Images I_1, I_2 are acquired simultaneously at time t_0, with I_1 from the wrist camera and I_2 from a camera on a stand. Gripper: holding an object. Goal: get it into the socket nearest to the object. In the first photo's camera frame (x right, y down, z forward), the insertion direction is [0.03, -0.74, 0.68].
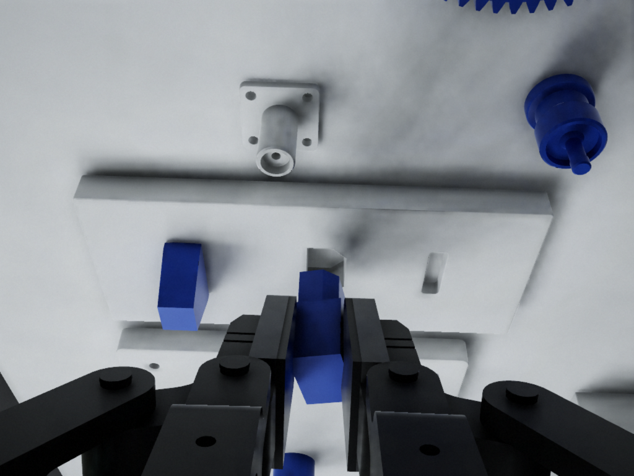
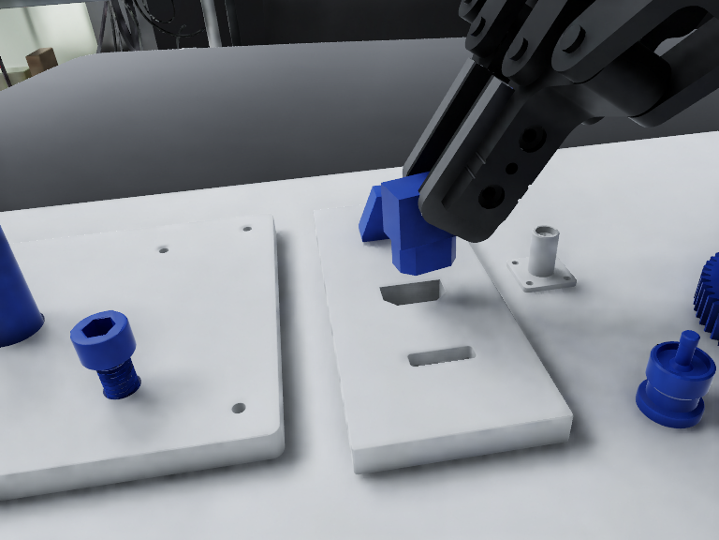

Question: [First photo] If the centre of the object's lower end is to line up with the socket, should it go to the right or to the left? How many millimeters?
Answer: right, 0.1 mm
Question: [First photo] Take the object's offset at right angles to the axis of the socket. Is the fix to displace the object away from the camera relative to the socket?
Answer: Yes
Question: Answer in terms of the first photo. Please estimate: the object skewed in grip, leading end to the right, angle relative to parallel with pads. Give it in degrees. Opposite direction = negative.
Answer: -0.1
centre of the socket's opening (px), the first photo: (325, 272)
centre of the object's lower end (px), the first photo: (325, 291)
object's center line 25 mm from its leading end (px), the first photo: (322, 379)
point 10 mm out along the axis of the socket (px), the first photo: (325, 302)
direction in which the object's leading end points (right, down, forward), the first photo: [0.03, -0.74, 0.67]
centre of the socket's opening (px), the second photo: (413, 292)
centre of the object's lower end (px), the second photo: (426, 263)
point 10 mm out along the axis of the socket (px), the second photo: (413, 264)
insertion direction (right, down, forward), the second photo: [0.06, 0.84, 0.54]
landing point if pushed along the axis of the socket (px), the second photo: (426, 290)
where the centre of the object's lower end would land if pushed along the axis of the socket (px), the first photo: (325, 262)
